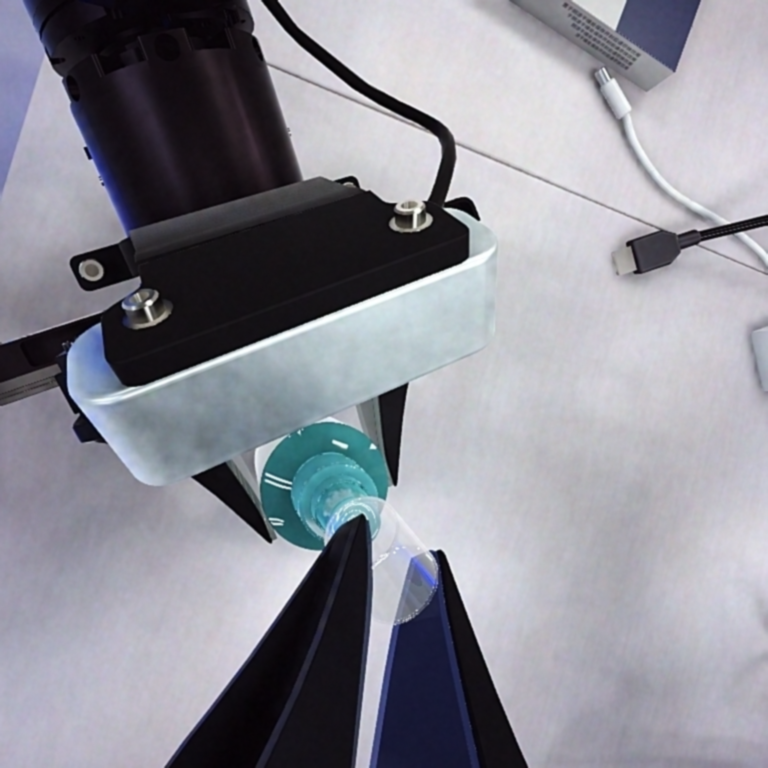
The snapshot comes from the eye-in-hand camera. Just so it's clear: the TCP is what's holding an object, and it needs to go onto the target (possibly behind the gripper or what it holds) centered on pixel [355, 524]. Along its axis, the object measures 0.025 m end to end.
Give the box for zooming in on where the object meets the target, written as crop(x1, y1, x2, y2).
crop(300, 470, 440, 610)
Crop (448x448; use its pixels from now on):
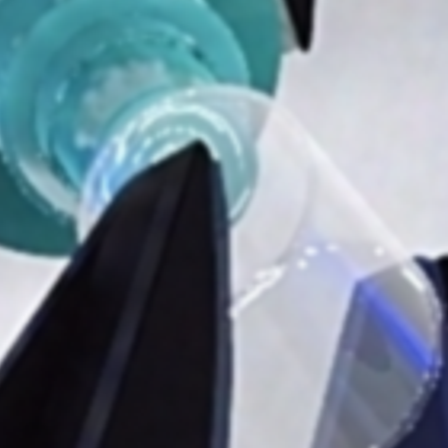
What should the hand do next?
Tilt the object's rear end 6.9° left and 10.3° toward the top of the picture, pivoting on its leading end. Then push it straight on.
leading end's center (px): (199, 201)
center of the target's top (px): (177, 173)
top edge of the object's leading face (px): (206, 84)
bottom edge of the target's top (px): (177, 259)
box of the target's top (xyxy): [91, 87, 260, 258]
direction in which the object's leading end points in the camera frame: [-0.37, -0.20, 0.91]
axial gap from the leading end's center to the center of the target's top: 3.9 mm
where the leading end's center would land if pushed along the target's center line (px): (189, 187)
